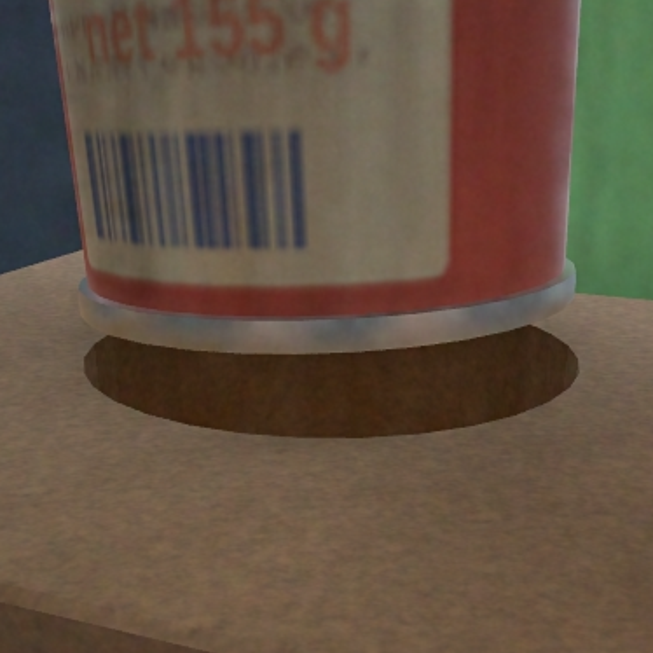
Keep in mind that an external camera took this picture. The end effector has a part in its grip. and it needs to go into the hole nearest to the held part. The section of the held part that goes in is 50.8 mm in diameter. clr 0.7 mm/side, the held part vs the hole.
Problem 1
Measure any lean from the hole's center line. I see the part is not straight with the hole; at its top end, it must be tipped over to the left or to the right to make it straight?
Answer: It must be tipped to the right.
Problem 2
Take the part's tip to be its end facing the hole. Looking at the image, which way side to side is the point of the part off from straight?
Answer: Right
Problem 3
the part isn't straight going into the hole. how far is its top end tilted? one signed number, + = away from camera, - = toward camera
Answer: +2°
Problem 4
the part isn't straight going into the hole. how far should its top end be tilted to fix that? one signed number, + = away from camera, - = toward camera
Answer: -2°
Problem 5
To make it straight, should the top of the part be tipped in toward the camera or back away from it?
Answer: It should be tipped 2 degrees in toward the camera.
